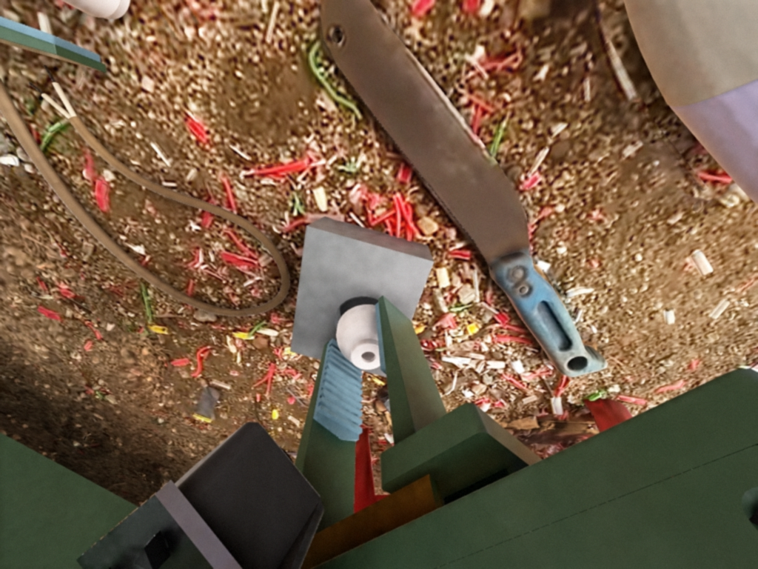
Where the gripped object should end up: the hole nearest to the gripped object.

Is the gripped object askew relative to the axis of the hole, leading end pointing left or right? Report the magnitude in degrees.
Left, 9°
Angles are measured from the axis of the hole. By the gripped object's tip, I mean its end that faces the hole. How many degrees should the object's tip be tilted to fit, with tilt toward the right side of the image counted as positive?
9°
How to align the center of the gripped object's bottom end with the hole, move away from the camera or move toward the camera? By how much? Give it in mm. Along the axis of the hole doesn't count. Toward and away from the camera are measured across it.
Toward, 0.3 mm
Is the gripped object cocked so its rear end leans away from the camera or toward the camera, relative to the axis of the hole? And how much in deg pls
Away, 1°
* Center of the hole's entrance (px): (364, 323)
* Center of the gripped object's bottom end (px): (367, 329)
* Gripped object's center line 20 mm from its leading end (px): (368, 353)
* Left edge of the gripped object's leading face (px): (337, 325)
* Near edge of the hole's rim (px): (370, 297)
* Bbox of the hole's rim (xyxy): [334, 296, 395, 348]
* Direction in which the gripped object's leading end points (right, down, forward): [-0.07, -0.46, 0.89]
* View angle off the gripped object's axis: 38°
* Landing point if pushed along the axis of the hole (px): (368, 324)
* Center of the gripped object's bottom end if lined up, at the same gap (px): (363, 328)
